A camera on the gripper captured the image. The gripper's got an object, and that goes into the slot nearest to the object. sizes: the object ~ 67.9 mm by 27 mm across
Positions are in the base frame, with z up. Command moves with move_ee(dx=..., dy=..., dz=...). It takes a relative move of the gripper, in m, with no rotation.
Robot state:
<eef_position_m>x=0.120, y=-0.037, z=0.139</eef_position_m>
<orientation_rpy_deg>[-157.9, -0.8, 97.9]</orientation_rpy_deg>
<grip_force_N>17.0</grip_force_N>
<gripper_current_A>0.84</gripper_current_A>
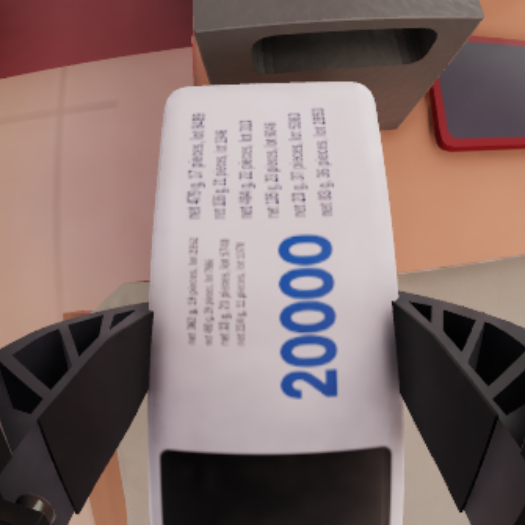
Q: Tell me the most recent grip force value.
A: 17.0 N
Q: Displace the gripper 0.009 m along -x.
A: move_ee(dx=-0.009, dy=0.000, dz=0.000)
